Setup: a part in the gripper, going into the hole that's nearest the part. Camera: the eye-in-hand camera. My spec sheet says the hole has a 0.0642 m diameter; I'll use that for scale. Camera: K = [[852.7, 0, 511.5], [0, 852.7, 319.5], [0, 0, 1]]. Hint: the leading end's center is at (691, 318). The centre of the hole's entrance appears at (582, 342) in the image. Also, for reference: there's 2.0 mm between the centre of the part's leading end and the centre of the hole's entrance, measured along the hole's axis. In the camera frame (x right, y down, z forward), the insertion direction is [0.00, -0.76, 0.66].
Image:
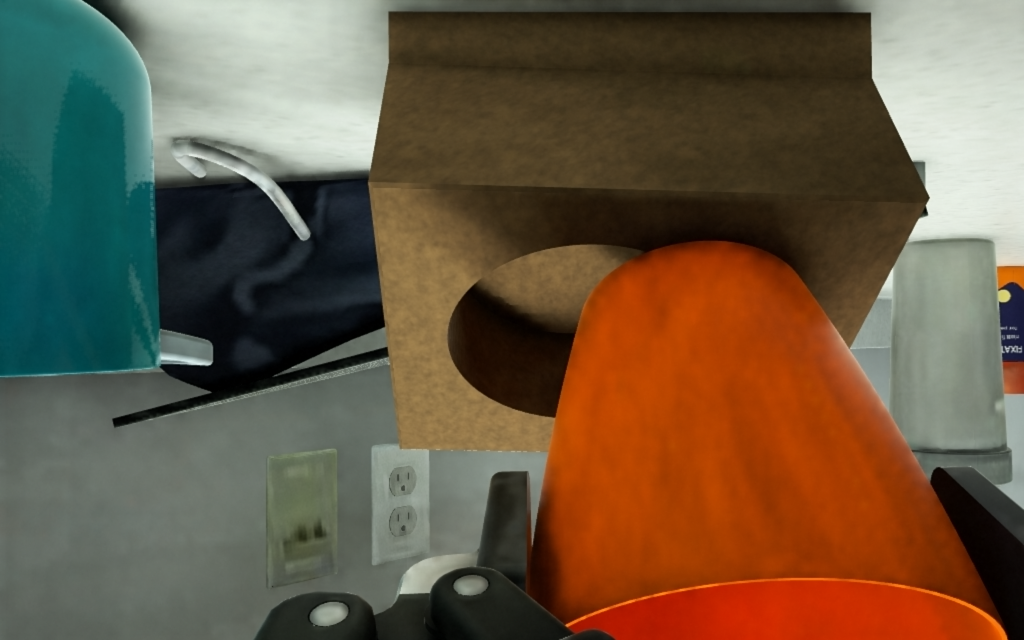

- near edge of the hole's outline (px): (563, 246)
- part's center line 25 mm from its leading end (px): (706, 409)
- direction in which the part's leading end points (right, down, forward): [0.01, -0.75, 0.66]
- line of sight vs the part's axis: 50°
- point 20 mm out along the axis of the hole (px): (587, 411)
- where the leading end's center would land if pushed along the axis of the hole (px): (690, 312)
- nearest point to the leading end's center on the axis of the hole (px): (583, 348)
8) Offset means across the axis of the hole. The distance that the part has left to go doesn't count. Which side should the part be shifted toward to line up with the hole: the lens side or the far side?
the far side
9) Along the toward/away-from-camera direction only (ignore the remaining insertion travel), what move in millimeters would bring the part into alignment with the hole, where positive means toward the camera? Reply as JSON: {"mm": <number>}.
{"mm": -6.1}
